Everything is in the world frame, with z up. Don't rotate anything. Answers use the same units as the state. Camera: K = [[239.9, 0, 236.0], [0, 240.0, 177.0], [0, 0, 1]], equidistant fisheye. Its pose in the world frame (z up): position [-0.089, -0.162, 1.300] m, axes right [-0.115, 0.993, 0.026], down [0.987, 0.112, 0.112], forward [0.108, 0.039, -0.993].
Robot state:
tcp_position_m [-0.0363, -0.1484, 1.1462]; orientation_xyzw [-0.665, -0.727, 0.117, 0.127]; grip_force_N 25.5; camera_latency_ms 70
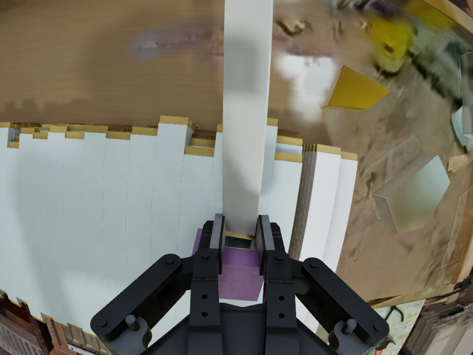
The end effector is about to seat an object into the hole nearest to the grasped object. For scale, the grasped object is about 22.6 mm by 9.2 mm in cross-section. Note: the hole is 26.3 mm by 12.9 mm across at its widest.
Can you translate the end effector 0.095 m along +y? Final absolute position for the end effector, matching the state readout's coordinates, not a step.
[-0.0363, -0.0534, 1.1462]
